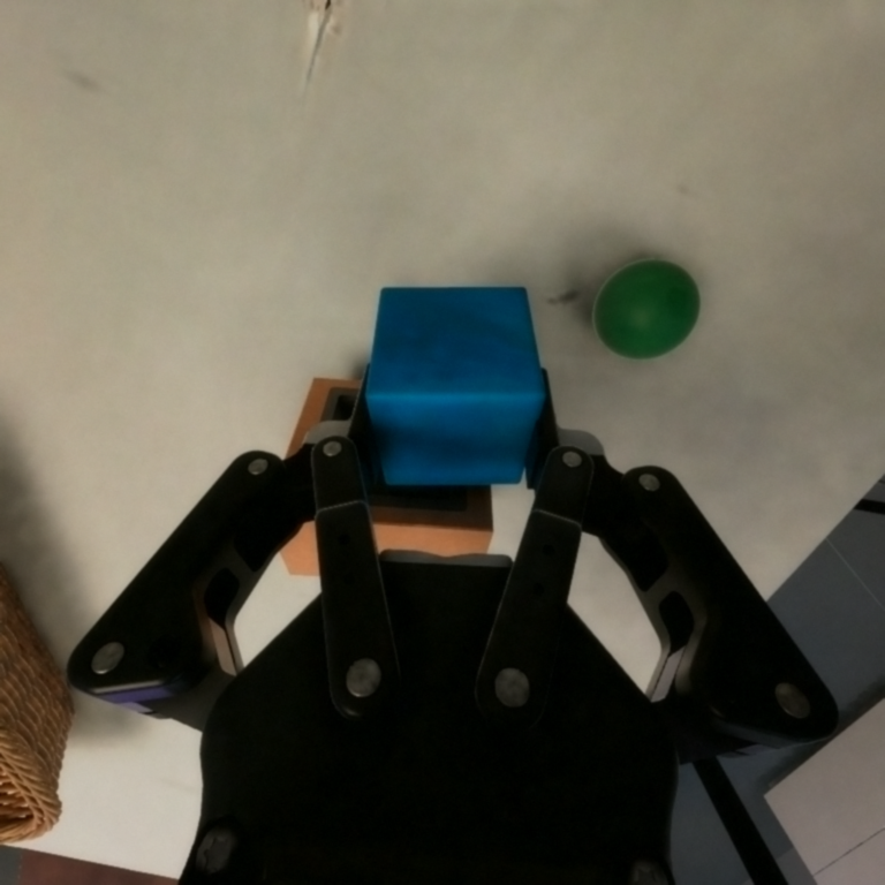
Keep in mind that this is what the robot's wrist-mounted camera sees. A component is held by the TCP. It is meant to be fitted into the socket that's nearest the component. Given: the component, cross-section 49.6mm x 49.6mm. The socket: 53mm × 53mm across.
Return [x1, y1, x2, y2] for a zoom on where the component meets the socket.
[200, 100, 650, 550]
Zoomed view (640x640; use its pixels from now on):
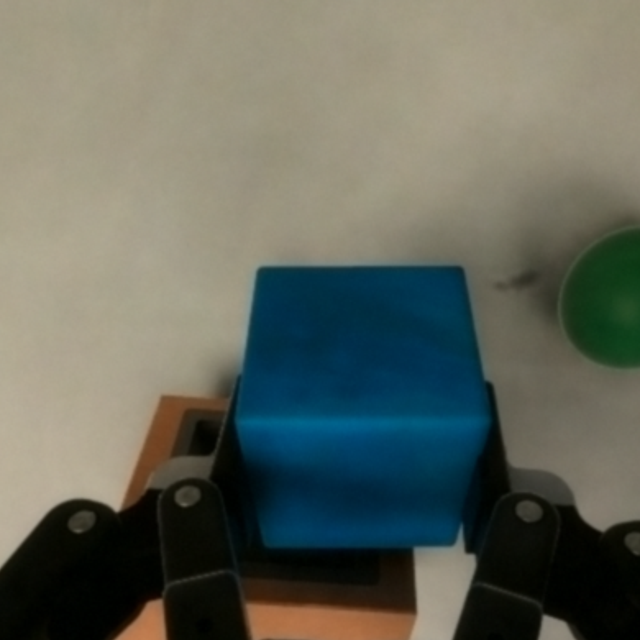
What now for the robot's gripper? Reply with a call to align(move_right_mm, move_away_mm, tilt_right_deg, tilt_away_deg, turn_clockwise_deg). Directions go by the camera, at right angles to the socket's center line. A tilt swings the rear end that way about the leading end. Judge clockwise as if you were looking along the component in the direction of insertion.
align(-24.6, 0.6, 5, 6, 2)
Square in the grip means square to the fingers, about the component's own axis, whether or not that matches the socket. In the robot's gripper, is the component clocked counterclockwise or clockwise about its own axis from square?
Counterclockwise
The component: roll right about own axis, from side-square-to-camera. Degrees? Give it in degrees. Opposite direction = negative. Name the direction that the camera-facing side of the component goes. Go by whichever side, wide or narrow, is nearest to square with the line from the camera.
2
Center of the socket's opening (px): (271, 487)
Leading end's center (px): (358, 472)
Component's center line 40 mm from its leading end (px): (360, 367)
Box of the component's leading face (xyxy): [263, 407, 455, 549]
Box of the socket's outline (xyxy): [158, 419, 363, 569]
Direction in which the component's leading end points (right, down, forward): [0.01, 0.57, 0.82]
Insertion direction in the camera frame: [-0.07, 0.66, 0.75]
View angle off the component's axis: 36°
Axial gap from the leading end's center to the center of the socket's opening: 9.0 mm
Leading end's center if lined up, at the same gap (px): (271, 465)
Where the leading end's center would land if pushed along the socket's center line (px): (355, 493)
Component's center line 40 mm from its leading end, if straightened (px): (374, 355)
